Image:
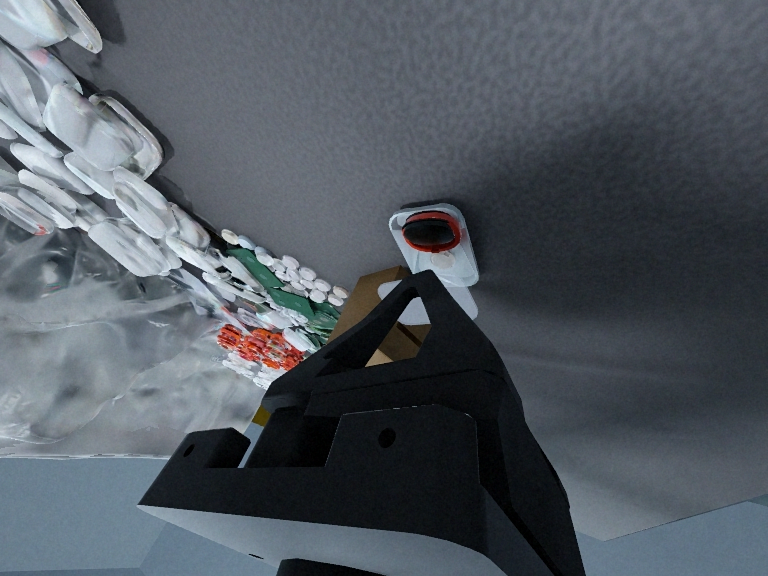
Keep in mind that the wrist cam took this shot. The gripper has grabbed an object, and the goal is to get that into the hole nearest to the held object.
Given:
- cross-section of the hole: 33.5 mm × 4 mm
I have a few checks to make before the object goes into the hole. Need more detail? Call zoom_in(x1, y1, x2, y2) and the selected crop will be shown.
zoom_in(290, 160, 520, 390)
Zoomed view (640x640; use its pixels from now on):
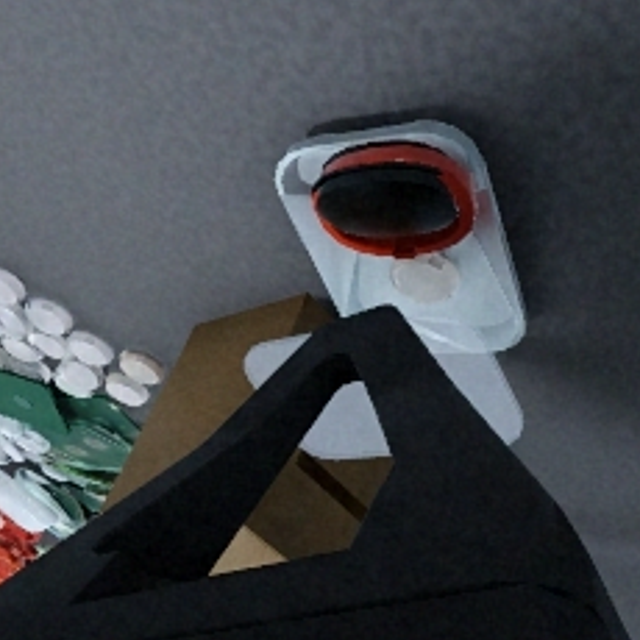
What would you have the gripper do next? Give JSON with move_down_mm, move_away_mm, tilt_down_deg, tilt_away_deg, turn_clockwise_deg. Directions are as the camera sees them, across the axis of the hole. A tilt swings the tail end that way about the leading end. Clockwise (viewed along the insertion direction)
{"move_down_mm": 19.9, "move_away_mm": 20.6, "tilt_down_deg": -1, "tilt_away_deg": -7, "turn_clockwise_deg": -7}
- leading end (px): (272, 407)
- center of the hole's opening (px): (345, 498)
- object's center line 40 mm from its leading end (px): (462, 382)
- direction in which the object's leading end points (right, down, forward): [-0.79, 0.14, 0.60]
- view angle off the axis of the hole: 50.7°
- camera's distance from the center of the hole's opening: 17.3 cm
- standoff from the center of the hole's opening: 1.1 mm
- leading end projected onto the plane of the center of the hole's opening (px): (268, 408)
